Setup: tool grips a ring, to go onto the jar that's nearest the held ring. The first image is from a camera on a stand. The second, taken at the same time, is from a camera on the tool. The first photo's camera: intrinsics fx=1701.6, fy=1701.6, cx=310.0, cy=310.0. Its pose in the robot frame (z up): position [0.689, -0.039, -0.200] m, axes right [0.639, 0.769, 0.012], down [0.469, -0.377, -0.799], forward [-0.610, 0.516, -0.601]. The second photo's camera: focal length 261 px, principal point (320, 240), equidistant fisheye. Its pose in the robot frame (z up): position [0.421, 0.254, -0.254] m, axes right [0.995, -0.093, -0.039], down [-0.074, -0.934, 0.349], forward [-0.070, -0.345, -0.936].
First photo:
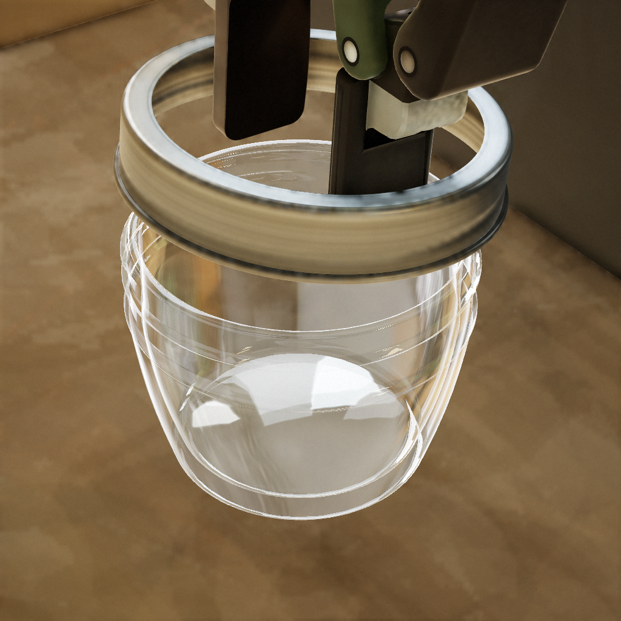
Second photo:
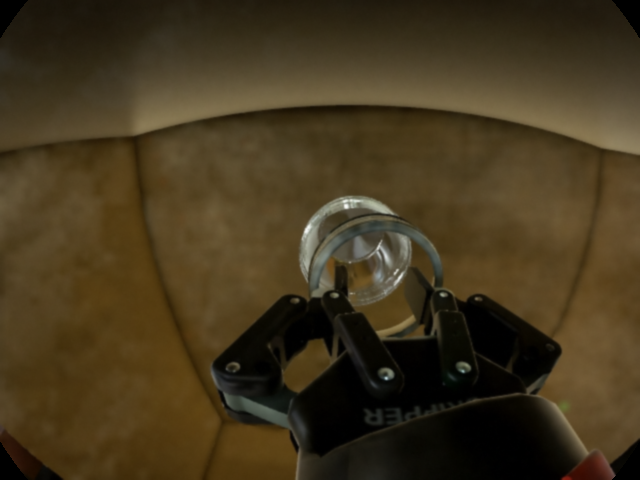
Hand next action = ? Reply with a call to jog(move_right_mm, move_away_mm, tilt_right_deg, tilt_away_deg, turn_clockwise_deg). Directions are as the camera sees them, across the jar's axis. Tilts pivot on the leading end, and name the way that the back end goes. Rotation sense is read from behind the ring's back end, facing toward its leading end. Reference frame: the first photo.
jog(-2.1, 10.7, -5, -3, 0)
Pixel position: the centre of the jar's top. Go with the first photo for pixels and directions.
(301, 229)
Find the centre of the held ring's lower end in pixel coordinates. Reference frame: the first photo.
(311, 177)
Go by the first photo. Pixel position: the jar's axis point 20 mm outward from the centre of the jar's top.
(302, 157)
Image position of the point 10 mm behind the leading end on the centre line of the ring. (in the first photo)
(315, 138)
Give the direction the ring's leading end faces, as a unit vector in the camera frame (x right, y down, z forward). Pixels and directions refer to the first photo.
[-0.09, 0.83, 0.56]
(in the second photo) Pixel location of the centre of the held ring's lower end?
(374, 278)
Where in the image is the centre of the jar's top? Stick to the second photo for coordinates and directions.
(357, 259)
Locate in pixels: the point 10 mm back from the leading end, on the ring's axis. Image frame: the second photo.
(377, 285)
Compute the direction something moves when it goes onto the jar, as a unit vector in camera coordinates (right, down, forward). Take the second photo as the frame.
[0.04, -0.35, 0.94]
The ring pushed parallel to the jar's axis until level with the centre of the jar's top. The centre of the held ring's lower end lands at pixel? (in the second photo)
(370, 264)
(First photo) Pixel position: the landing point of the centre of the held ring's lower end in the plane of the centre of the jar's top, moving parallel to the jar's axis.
(310, 256)
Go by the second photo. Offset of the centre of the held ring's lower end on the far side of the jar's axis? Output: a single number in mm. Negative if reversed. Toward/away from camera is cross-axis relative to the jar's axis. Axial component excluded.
7.2
